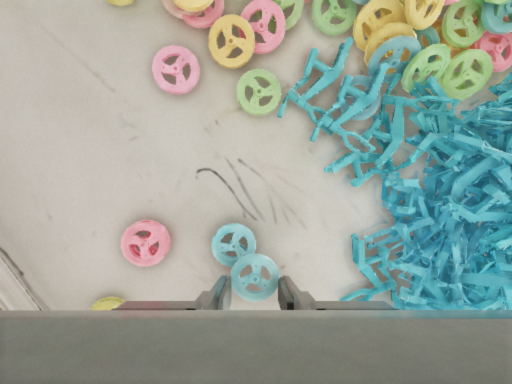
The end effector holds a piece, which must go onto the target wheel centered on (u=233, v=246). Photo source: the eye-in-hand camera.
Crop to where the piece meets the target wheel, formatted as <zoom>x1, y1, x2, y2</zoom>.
<zoom>190, 200, 320, 330</zoom>
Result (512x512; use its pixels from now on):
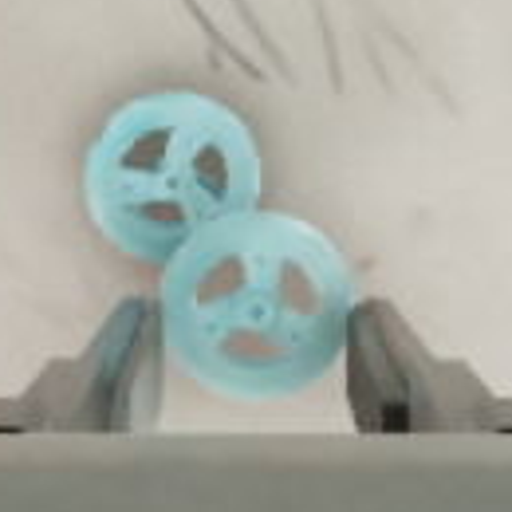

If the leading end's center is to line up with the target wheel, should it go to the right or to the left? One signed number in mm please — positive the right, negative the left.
-12.7
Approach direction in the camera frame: [-0.07, -0.09, 0.99]
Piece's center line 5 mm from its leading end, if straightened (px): (258, 312)
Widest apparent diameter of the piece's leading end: 187 px
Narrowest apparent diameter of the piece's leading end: 179 px
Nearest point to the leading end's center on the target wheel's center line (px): (170, 212)
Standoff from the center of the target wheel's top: 14.4 mm
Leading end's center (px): (255, 298)

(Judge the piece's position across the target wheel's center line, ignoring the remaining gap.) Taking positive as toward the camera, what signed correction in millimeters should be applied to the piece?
+15.3 mm

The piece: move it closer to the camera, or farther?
Closer
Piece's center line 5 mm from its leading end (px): (256, 312)
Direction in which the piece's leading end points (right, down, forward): [-0.01, -0.09, 1.00]

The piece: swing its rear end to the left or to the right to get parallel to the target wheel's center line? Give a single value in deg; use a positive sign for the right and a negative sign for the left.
4

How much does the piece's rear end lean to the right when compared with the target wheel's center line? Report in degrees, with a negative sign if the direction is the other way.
-4
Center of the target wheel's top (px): (172, 183)
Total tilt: 4 degrees
